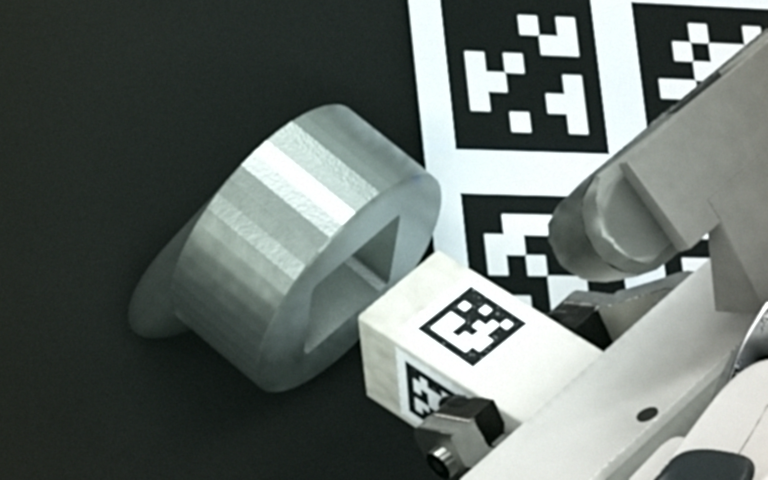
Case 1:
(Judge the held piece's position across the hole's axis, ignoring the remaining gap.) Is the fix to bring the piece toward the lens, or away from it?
Away from the lens, 7 mm.
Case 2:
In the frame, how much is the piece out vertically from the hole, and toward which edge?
1 mm, toward the top edge
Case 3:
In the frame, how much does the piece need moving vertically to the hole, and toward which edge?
1 mm, toward the bottom edge
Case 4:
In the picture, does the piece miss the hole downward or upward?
It misses upward in the picture.
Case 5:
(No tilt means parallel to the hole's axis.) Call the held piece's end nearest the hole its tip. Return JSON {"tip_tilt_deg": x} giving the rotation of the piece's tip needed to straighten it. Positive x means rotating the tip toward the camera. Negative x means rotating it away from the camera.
{"tip_tilt_deg": 12.4}
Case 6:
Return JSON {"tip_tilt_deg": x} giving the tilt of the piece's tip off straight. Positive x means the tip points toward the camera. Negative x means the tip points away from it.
{"tip_tilt_deg": -12.4}
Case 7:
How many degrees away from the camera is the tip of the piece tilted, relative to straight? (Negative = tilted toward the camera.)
12.4°
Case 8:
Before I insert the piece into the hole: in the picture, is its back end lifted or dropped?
Lifted
